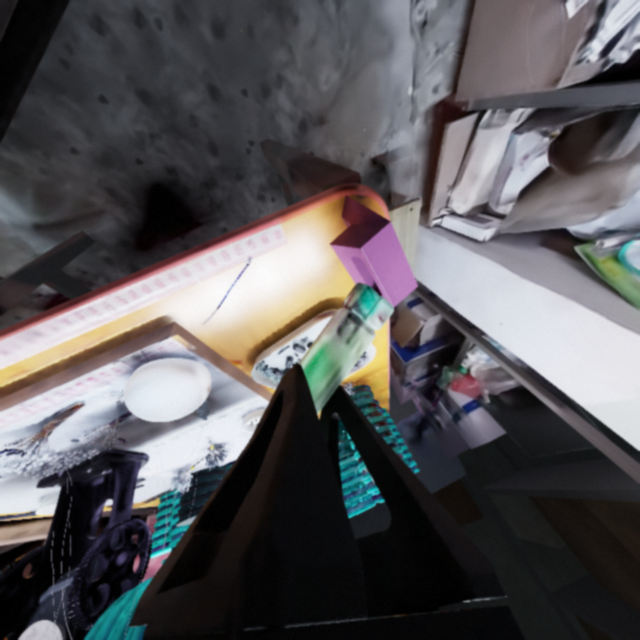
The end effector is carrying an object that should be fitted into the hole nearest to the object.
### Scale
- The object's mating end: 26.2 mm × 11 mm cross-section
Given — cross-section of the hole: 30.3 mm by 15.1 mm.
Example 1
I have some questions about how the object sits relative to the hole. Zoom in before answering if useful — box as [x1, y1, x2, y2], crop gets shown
[250, 190, 500, 440]
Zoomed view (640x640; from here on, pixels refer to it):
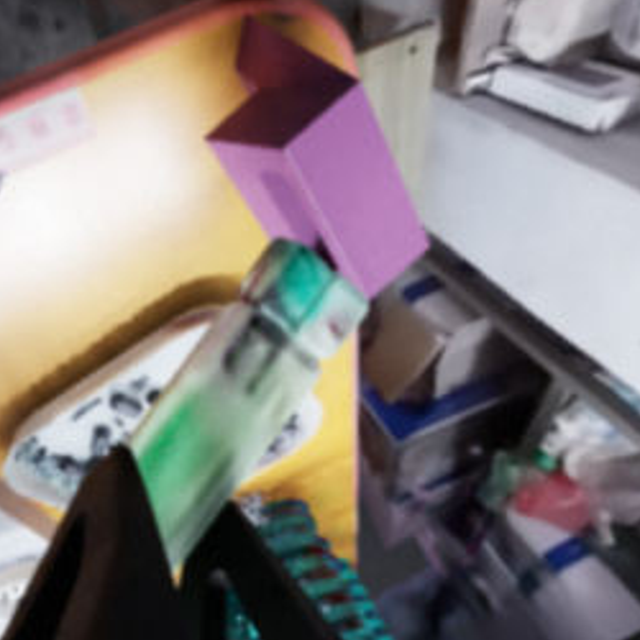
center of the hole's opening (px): [299, 222]
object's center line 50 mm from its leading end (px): [193, 451]
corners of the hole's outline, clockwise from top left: [253, 168], [286, 175], [343, 276], [308, 259]
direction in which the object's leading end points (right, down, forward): [0.58, -0.81, -0.06]
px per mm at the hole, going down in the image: 4.1
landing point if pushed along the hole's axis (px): [348, 250]

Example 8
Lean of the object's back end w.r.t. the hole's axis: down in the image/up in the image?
down

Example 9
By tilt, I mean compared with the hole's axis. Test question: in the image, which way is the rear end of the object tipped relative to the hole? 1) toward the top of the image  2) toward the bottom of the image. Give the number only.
2

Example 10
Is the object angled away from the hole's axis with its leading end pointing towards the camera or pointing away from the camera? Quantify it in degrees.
towards, 3.7°

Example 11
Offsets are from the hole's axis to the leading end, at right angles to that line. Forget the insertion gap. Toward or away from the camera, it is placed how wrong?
Too much toward the camera

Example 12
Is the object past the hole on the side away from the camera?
No
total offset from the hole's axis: 17.3 mm
